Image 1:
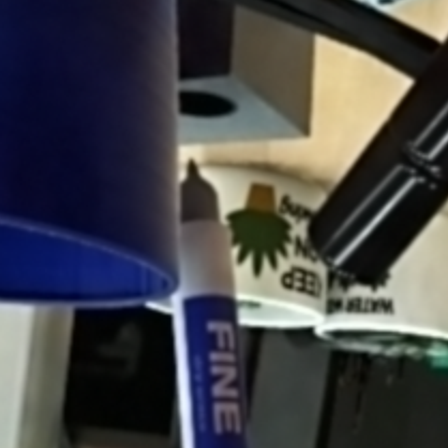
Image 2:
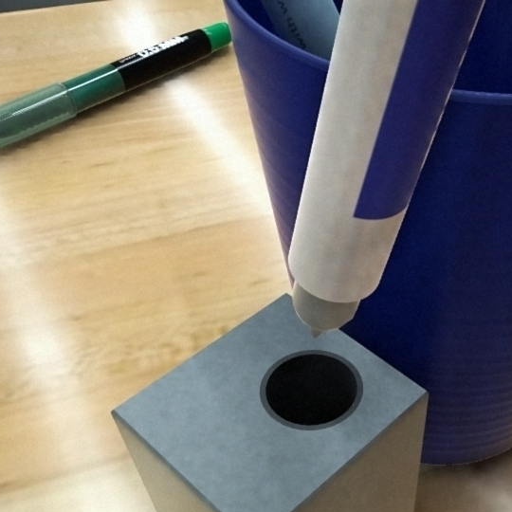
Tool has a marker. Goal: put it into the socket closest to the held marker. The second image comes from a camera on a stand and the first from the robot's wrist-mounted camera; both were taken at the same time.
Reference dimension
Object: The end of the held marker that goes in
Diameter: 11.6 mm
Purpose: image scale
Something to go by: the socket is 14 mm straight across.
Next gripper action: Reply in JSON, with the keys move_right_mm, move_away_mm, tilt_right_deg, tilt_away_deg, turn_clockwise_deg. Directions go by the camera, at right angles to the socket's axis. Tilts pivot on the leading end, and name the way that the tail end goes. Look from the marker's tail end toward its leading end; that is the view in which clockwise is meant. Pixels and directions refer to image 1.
{"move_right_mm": 0.2, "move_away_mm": 1.1, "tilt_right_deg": -10, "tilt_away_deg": 11, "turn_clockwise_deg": 0}

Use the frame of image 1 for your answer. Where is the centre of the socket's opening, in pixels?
(197, 104)

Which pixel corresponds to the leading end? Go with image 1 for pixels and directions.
(191, 158)

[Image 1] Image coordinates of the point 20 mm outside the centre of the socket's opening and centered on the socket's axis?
(188, 205)

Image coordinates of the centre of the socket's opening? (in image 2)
(311, 388)

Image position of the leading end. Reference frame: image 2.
(314, 335)

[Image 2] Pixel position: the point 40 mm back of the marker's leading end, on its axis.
(387, 87)

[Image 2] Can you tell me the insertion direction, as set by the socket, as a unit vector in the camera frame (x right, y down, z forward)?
[-0.02, 0.64, 0.77]

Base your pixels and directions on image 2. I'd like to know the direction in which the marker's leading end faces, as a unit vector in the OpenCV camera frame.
[-0.25, 0.53, 0.81]

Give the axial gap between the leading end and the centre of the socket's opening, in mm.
11.2 mm

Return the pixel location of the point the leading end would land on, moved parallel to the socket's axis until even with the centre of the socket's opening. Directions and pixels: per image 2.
(318, 385)

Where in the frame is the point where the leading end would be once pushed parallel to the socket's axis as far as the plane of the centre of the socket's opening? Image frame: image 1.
(195, 102)

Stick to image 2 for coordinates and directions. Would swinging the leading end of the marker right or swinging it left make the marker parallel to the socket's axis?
Right

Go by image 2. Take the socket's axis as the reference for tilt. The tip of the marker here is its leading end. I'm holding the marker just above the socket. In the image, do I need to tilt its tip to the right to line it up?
Yes
